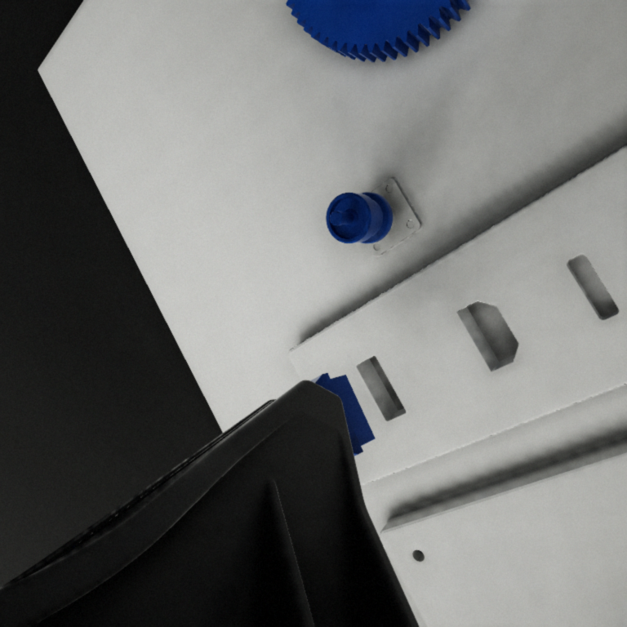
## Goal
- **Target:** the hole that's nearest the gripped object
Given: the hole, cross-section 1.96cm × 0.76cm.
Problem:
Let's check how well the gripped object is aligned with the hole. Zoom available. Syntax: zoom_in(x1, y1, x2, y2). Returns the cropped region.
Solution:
zoom_in(300, 310, 470, 480)
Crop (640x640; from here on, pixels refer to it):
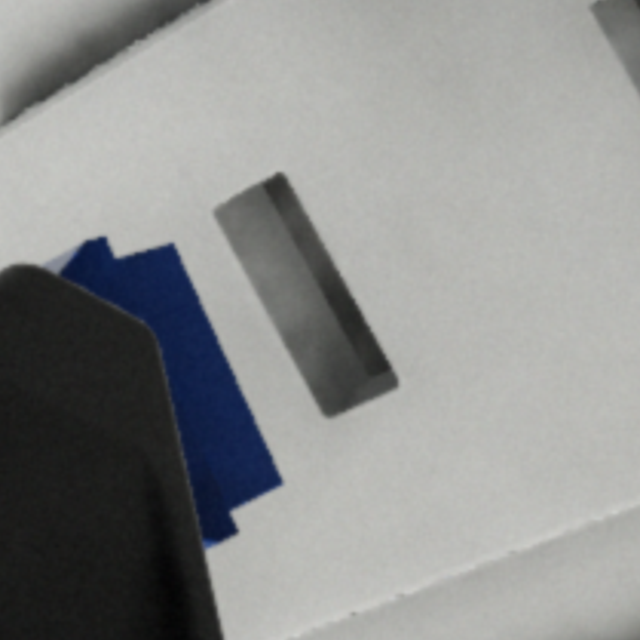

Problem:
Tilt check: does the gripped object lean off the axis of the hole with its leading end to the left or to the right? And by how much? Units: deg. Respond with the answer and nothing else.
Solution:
right, 6 deg

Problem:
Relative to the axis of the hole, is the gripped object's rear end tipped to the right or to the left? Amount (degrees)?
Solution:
left, 6 deg

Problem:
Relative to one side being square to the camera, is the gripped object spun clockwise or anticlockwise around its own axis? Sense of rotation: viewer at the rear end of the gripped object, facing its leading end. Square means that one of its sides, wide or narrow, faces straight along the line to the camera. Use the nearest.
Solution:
anticlockwise

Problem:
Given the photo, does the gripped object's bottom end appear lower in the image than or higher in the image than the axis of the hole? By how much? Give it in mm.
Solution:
higher, 1.5 mm

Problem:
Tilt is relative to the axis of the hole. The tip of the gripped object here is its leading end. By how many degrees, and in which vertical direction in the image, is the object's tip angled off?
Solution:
6° down
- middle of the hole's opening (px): [303, 295]
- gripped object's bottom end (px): [193, 378]
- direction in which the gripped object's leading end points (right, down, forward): [0.57, -0.05, 0.82]
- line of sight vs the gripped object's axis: 33 deg
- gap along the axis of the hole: 24.6 mm
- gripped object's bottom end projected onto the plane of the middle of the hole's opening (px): [323, 281]
